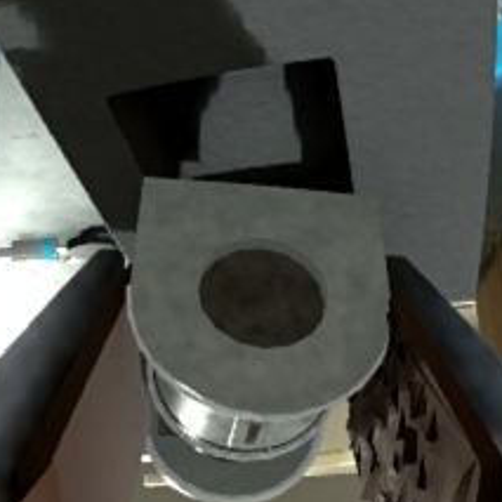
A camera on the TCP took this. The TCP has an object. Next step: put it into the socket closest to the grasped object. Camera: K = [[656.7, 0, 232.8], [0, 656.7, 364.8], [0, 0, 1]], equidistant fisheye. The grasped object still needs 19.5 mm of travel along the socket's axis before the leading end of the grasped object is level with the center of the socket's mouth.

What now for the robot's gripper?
Twist the object 19° anticlockwise, as seen from its back end. Then slide it straight in.

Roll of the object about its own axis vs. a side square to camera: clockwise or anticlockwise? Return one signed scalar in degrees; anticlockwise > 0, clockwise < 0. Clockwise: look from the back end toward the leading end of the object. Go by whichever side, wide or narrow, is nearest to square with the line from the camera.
-6

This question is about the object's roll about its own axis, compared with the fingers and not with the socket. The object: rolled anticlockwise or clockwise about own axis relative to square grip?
clockwise
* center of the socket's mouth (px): (247, 173)
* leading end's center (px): (244, 272)
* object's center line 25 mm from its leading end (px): (243, 439)
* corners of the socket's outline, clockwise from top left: (103, 96), (333, 56), (361, 240), (185, 260)
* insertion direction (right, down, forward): [0.04, -0.88, 0.47]
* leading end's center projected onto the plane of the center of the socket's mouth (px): (248, 174)
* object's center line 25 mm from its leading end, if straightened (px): (239, 438)
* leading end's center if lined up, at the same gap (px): (243, 271)
